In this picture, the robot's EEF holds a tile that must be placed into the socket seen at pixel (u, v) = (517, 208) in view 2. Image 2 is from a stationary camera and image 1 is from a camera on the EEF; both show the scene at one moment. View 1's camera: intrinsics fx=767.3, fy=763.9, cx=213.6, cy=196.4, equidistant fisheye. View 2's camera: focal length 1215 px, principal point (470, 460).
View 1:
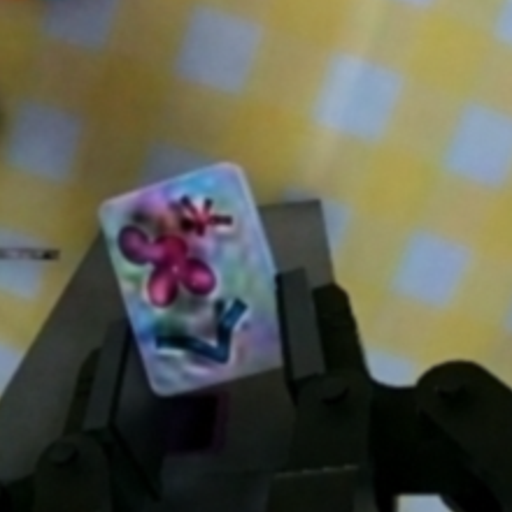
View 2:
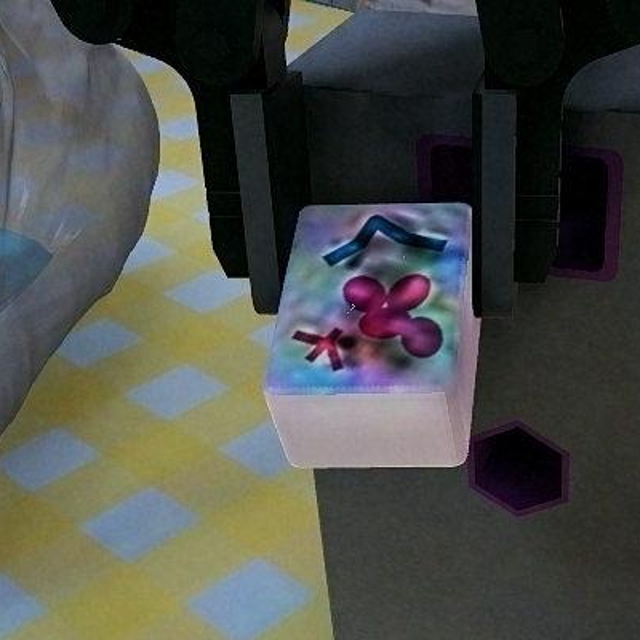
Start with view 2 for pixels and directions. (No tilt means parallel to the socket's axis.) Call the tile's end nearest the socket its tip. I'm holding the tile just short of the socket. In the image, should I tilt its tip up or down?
Down

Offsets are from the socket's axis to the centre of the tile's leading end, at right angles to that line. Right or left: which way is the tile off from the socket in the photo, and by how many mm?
Left, 19.9 mm

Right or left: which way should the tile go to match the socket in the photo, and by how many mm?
Right, 19.9 mm

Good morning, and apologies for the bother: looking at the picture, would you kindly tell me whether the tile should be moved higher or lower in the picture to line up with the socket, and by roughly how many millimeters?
Higher, by 5.1 mm

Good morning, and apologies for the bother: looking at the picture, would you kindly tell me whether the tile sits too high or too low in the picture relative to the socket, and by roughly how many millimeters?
Too low, by 5.1 mm

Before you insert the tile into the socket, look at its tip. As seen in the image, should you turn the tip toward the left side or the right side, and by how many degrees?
The right side, 11 degrees

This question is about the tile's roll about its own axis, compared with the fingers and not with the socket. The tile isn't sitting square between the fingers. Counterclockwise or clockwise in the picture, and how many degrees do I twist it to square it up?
Clockwise, 3°

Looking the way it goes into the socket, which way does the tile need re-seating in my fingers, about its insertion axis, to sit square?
Clockwise

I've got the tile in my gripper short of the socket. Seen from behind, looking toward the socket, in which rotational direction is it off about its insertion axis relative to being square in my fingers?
Counter-clockwise
